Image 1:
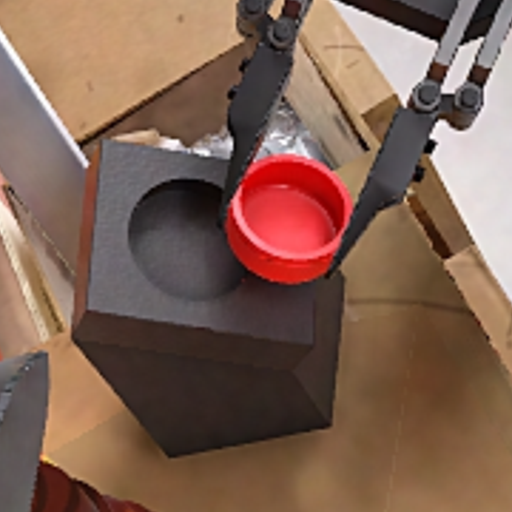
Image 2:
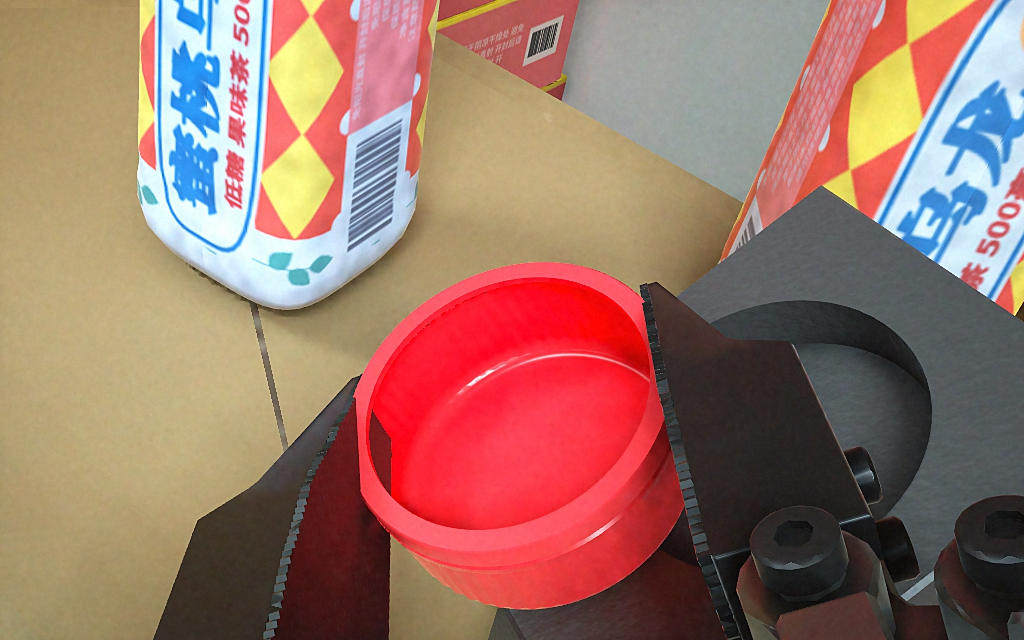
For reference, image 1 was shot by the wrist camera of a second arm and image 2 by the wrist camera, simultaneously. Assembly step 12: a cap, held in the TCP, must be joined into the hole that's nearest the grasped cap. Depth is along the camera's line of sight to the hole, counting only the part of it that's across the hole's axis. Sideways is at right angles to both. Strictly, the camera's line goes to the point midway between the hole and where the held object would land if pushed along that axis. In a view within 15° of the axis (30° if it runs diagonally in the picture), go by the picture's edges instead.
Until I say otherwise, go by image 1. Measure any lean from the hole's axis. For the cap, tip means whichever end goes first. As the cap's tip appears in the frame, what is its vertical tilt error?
Tip tilted down
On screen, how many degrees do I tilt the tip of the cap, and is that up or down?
8°, up
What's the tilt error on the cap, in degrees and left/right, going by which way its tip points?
5° right
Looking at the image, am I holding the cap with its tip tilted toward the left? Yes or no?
No
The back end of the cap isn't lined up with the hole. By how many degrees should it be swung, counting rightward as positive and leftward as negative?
+5°
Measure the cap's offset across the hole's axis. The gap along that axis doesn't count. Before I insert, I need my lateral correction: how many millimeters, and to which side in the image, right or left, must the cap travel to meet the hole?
26.4 mm, left
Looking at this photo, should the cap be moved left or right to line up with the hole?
It should be moved left.
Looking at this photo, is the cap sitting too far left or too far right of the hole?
It's sitting too far right.
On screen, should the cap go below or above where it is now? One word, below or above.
above
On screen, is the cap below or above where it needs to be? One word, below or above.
below
